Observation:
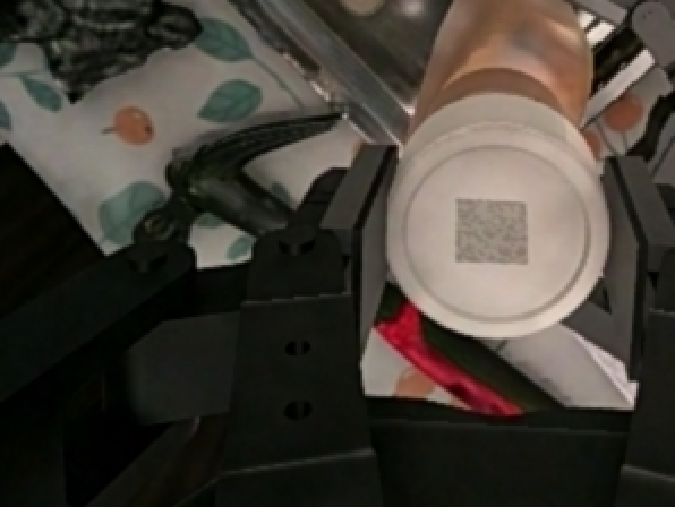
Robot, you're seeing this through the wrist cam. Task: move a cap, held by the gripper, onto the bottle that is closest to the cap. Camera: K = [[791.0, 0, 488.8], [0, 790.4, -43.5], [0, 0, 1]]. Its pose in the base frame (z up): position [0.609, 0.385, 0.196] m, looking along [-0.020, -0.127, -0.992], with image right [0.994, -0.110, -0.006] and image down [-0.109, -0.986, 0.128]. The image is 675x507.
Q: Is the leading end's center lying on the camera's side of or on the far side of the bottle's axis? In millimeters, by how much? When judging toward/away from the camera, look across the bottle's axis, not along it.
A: camera's side, 3.2 mm

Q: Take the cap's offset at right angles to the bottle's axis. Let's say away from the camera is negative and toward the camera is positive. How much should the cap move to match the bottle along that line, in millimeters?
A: -3.2 mm

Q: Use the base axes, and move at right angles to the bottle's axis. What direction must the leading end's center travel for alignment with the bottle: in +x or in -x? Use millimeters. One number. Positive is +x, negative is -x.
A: -0.3

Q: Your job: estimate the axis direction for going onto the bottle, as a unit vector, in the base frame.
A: [0.00, 0.00, -1.00]

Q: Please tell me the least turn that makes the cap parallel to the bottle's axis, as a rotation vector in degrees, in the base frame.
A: [0, 1, 0]

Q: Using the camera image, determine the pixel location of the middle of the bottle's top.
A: [496, 168]

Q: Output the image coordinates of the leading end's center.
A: [496, 192]

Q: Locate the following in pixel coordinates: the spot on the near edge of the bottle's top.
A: [496, 88]

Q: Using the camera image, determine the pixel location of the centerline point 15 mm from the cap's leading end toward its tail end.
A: [496, 228]

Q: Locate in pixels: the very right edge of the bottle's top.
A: [579, 168]

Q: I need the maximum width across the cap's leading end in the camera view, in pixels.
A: 207 px

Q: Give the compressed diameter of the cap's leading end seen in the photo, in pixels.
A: 195 px

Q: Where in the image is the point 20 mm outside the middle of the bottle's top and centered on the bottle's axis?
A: [497, 207]

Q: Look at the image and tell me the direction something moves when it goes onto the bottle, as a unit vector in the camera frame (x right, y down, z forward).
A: [0.01, -0.13, 0.99]

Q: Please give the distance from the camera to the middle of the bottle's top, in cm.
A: 18.5 cm

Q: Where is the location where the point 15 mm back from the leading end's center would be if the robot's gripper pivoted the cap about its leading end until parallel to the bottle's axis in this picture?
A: [497, 227]

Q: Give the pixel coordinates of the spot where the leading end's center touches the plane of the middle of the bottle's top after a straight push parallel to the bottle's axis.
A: [496, 155]

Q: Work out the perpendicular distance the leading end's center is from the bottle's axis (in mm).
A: 3.2 mm
